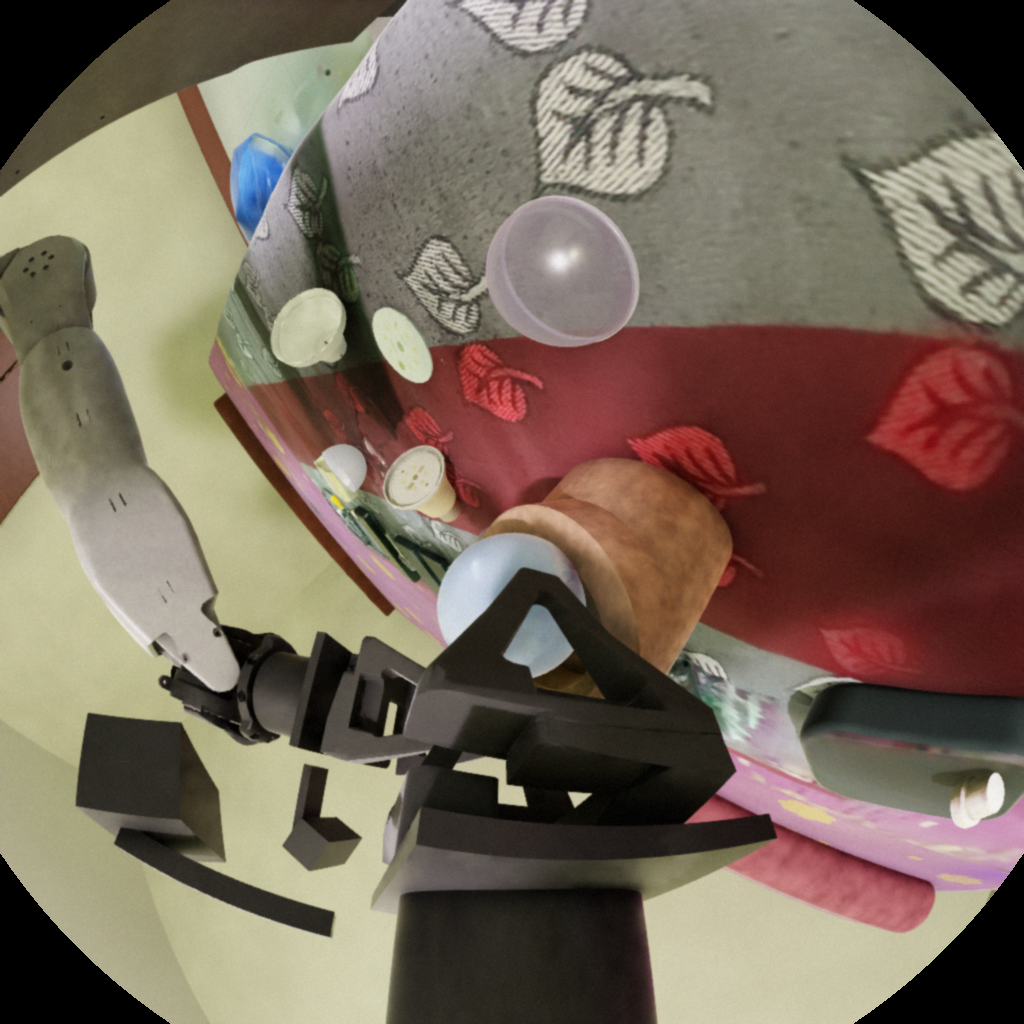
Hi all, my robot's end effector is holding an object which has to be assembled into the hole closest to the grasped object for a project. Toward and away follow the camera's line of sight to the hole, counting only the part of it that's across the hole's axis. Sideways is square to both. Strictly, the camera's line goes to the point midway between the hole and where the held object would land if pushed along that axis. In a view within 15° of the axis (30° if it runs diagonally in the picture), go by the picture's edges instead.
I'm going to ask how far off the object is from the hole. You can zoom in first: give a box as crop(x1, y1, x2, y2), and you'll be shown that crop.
crop(310, 450, 640, 780)
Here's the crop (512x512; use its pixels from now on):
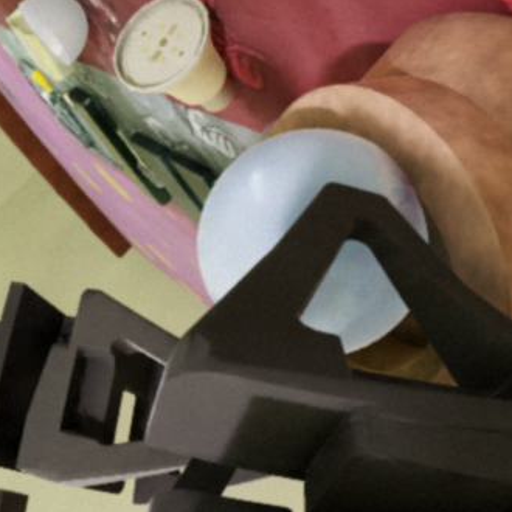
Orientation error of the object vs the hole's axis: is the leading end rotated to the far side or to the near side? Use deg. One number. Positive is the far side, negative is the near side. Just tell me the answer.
6
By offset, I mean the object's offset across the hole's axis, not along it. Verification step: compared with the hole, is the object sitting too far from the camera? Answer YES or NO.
NO
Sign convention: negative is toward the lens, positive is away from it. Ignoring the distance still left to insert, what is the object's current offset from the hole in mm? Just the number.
-8.6
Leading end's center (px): (346, 232)
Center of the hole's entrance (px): (355, 274)
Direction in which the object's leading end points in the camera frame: [0.73, -0.08, 0.68]
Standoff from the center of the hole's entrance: 4.6 mm
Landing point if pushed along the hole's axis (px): (359, 228)
